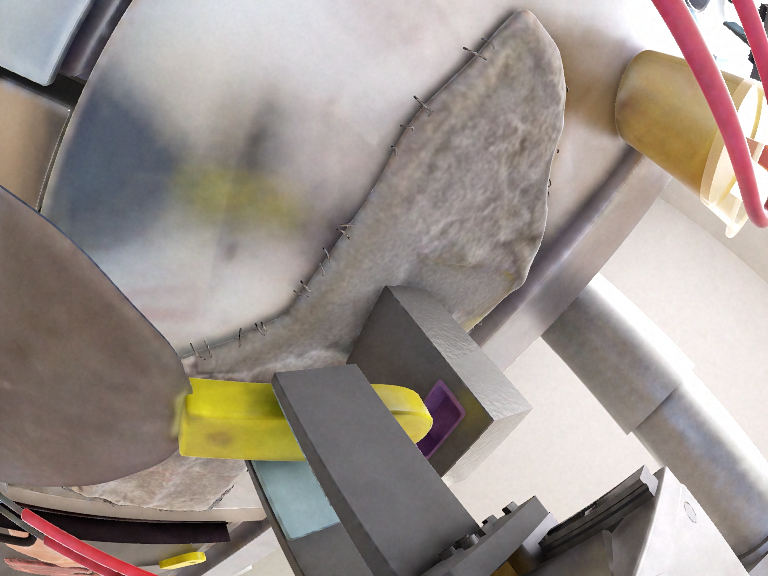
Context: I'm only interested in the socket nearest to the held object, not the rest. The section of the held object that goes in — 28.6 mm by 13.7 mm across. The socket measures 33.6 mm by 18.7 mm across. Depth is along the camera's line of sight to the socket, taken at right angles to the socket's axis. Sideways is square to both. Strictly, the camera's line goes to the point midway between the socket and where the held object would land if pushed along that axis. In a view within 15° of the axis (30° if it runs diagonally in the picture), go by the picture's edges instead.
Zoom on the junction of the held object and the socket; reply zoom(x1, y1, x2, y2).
zoom(100, 116, 560, 576)
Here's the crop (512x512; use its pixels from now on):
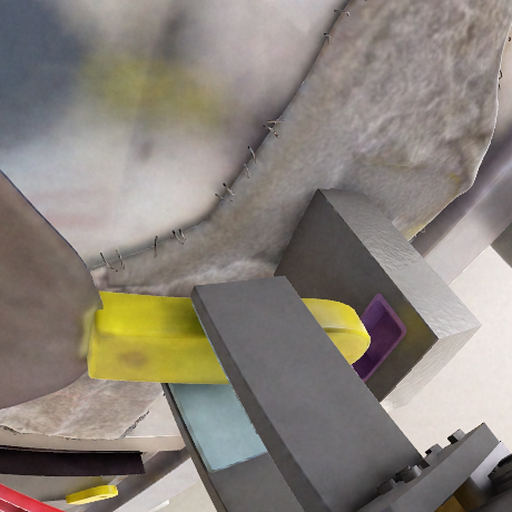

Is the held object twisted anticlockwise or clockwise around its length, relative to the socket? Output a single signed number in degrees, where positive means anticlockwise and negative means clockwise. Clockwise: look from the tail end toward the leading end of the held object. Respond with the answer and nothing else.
-1.3

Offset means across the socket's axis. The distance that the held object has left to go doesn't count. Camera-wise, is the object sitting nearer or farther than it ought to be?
nearer

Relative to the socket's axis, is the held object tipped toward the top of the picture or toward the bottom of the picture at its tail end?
Up

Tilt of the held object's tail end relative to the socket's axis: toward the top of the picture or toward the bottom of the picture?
Up
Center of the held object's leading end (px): (357, 340)
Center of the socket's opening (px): (369, 341)
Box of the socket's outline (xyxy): [341, 297, 403, 381]
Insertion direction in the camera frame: [0.80, 0.09, 0.60]
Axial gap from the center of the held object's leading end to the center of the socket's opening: 13.1 mm
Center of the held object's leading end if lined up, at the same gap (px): (345, 346)
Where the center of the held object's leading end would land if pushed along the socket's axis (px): (381, 335)
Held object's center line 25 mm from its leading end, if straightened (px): (303, 350)
